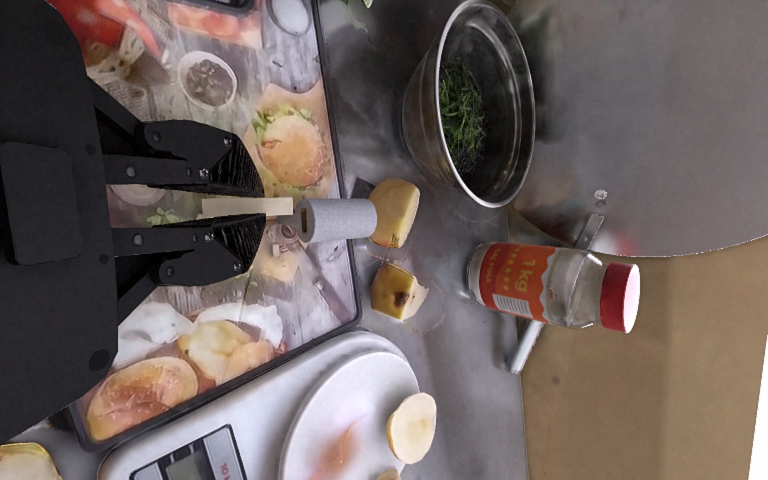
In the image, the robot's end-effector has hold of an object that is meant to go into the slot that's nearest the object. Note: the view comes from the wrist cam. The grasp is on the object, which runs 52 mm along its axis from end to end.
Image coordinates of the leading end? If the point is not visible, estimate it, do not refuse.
(292, 205)
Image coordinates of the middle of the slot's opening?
(304, 220)
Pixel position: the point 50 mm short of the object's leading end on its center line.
(206, 207)
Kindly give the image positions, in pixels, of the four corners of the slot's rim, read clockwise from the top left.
(301, 210), (306, 209), (307, 232), (302, 231)
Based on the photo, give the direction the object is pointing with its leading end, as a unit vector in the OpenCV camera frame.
[0.91, -0.07, 0.40]
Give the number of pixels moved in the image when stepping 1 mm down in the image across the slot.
1.5
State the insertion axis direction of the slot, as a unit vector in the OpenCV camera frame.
[0.75, -0.08, 0.65]
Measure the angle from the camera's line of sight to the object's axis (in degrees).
82.4°
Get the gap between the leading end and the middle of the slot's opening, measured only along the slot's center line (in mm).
6 mm
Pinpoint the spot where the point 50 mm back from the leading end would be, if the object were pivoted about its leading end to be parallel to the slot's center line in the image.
(207, 207)
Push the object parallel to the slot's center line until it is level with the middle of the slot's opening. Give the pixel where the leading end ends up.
(301, 205)
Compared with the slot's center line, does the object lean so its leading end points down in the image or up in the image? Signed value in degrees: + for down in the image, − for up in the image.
0.0
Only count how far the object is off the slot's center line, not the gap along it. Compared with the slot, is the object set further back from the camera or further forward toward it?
Further back
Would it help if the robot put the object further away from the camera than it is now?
No
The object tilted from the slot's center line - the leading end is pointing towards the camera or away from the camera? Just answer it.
towards
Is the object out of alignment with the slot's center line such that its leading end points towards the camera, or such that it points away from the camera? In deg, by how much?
towards, 17.3°
